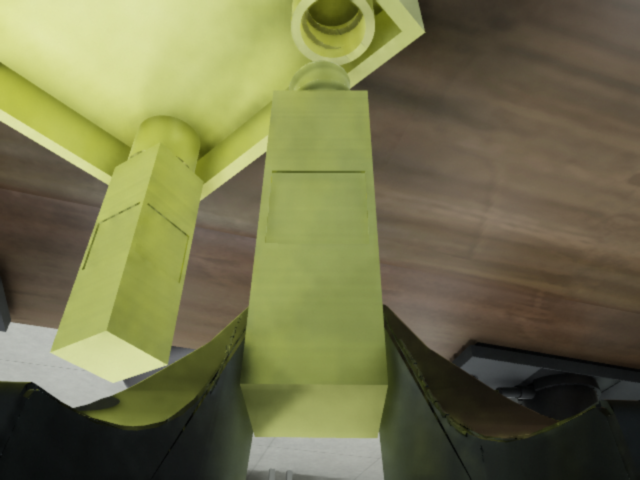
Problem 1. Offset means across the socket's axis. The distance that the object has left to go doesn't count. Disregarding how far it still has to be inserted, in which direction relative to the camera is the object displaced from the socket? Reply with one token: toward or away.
away

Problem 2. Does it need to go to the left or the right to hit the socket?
right

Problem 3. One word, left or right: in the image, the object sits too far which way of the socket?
left

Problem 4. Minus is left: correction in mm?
4.3 mm
